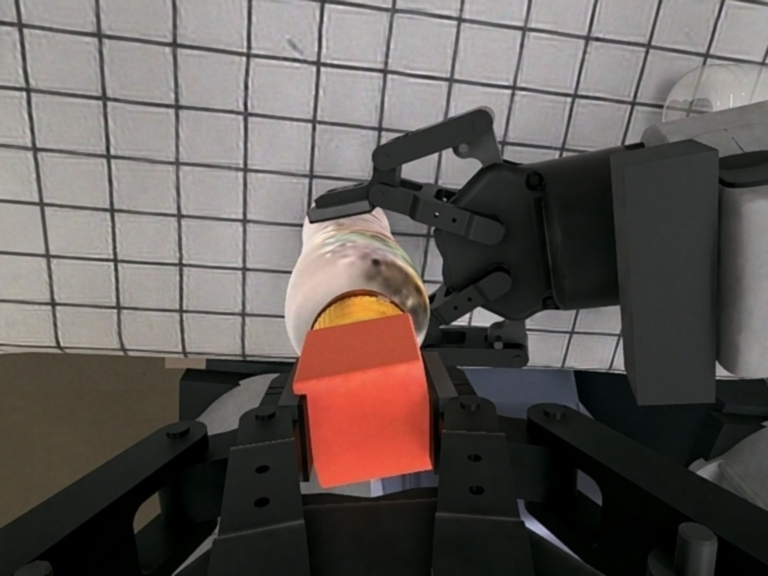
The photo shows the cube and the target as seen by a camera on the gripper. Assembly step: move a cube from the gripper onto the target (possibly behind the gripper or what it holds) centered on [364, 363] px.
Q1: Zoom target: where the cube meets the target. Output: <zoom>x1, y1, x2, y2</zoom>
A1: <zoom>260, 280, 440, 460</zoom>
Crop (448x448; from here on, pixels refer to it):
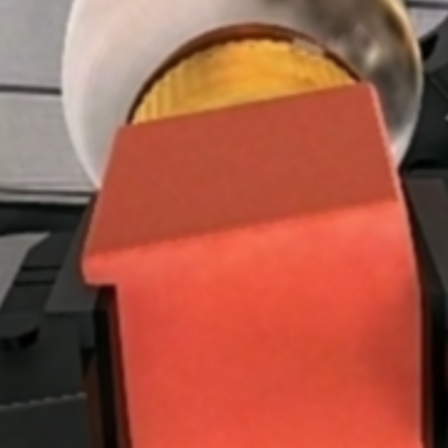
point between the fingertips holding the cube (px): [270, 274]
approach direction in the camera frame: [-0.10, -0.34, 0.93]
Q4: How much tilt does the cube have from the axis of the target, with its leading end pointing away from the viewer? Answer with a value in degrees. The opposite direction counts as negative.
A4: +1
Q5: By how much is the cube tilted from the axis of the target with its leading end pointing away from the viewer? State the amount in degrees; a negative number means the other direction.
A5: +1
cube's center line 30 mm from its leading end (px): [271, 343]
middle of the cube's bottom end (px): [267, 216]
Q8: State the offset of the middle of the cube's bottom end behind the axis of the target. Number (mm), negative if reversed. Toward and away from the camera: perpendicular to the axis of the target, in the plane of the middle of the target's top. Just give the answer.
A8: +0.2
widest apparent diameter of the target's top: 268 px
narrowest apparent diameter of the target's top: 234 px
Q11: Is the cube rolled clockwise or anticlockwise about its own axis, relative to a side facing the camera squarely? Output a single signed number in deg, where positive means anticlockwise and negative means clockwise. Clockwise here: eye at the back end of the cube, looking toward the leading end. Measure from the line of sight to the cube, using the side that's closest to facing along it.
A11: +9
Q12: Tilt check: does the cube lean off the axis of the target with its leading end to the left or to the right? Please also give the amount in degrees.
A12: right, 3°
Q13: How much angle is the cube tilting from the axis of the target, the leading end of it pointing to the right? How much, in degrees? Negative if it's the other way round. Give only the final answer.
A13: +3
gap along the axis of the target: 2.3 mm
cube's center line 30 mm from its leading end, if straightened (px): [286, 346]
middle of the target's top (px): [261, 207]
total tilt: 3°
